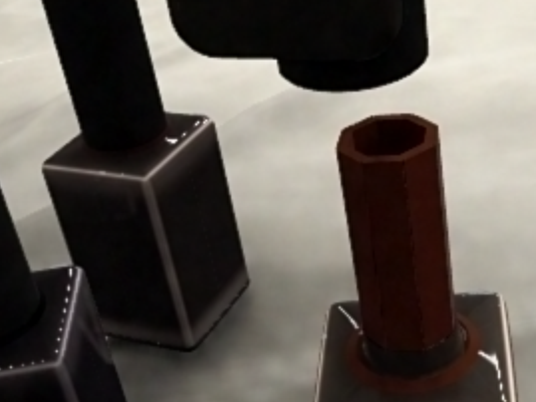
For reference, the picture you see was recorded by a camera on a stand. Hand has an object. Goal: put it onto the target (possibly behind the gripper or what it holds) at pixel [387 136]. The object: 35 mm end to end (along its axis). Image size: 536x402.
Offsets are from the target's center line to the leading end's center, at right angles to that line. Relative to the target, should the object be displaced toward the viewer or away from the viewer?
Away from the viewer
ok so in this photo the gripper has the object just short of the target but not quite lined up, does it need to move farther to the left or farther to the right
farther to the right
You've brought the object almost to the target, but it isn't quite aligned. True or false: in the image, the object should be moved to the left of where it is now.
False
